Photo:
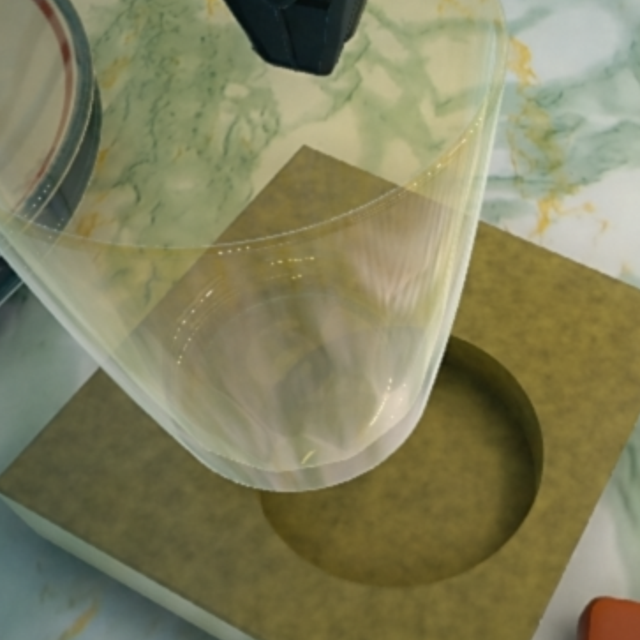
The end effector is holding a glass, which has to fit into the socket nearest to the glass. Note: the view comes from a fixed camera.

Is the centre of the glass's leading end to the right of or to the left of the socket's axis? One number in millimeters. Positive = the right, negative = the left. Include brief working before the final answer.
Bottom at [301, 376], socket at [398, 445]
Gap along the axis ≈ 0.7 mm
Pushed straight in, it lands at [301, 378]
Its miss has a component of 87.2 px to the left
Scale that way ≈ 4.36 px/mm
Offset = 87.2 / 4.36 = 20.0 mm
So: -20.0

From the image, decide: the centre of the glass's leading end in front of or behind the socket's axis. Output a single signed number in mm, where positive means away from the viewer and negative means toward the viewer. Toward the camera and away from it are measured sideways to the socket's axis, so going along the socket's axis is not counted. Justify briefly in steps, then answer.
Bottom at [301, 376], socket at [398, 445]
Gap along the axis ≈ 0.7 mm
Pushed straight in, it lands at [301, 378]
Its miss has a component of 78.5 px away from the viewer
Scale that way ≈ 3.73 px/mm
Offset = 78.5 / 3.73 = 21.0 mm
So: +21.0

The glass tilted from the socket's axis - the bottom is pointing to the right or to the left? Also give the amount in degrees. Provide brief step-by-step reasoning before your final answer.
Bottom at [301, 376]
50 mm back along its center line: [265, 230]
If it were straight, that would be at [270, 230]
The difference has a component of 4.9 px to the left
At about 5.55 px/mm, that's 4.9 / 5.55 = 0.9 mm
Its rear end leans asin(0.9 / 50) = 1° that way, so its bottom points to the right
So: right, 1 degree
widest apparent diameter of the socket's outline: 294 px
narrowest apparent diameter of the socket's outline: 260 px
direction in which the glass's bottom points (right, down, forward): [-0.04, 0.50, 0.86]
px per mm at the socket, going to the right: 4.4
